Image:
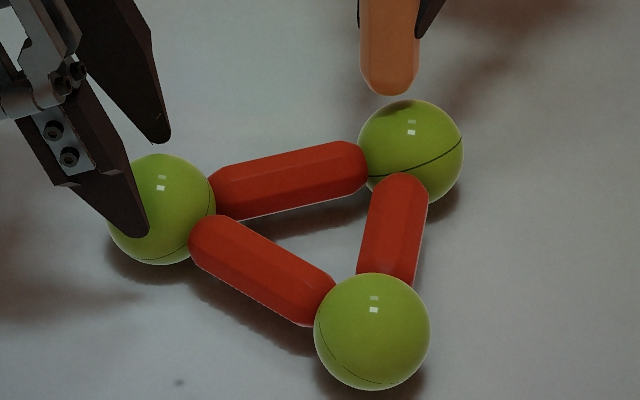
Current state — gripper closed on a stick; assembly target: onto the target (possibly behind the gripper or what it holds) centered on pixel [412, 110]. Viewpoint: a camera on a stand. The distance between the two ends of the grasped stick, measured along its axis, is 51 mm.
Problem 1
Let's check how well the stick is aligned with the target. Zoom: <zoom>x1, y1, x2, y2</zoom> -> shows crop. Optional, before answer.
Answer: <zoom>300, 0, 490, 190</zoom>
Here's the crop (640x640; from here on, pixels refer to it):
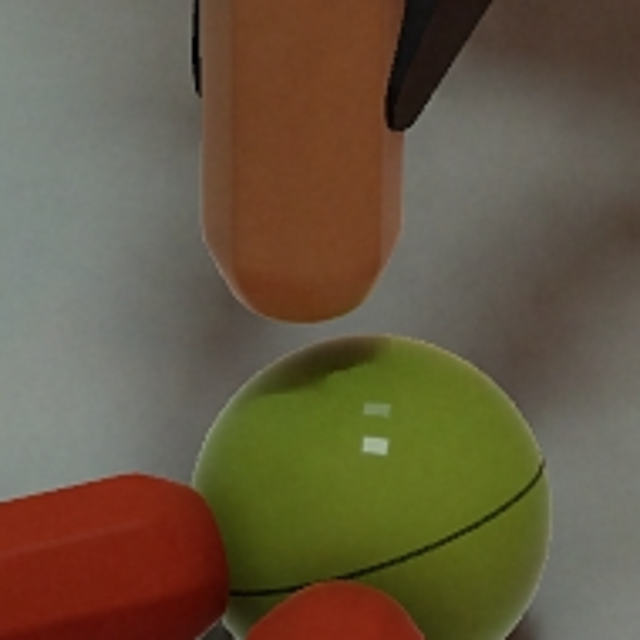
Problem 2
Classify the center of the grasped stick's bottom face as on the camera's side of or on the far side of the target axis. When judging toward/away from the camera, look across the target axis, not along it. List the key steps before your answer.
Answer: Leading end at (302, 290), target at (380, 373)
Gap along the axis ≈ 4.0 mm
Pushed straight on, it lands at (300, 324)
Its miss has a component of 43.5 px away from the camera
Scale that way ≈ 6.59 px/mm
Offset = 43.5 / 6.59 = 6.6 mm
Final answer: far side
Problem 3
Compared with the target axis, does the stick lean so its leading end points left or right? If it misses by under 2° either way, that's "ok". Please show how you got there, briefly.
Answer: Leading end at (302, 290)
20 mm back along its center line: (302, 107)
If it were straight, that would be at (312, 120)
The difference has a component of 10.8 px left
At about 10.82 px/mm, that's 10.8 / 10.82 = 1.0 mm
Its rear end leans asin(1.0 / 20) = 3° that way, so its leading end points right
Final answer: right
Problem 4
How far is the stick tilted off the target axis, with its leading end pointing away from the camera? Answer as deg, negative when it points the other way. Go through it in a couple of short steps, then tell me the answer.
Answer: If it were straight, the stick would be seen about 52° from end-on
It's seen about 58° from end-on
Its rear end leans 58 - 52 = 6° away from the camera, so its leading end points towards the camera
Final answer: -6
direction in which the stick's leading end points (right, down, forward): [0.01, 0.82, 0.57]
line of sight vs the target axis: 52°
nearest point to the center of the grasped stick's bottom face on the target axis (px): (382, 339)
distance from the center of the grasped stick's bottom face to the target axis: 10.3 mm
